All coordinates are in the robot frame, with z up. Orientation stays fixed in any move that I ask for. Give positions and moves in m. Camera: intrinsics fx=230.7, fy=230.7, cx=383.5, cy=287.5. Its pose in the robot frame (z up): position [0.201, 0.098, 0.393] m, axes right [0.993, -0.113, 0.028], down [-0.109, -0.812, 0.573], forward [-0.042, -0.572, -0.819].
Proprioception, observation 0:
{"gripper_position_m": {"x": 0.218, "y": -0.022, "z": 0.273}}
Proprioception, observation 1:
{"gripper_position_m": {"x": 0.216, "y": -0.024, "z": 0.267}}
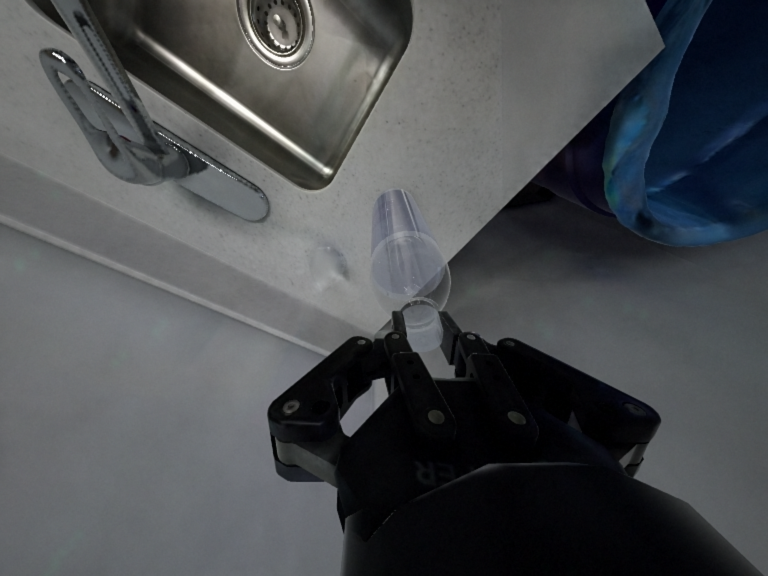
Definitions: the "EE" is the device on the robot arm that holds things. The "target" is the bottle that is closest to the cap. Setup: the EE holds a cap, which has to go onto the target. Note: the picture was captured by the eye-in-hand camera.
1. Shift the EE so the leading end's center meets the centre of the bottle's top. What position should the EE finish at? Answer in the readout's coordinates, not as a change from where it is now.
{"x": 0.216, "y": -0.022, "z": 0.265}
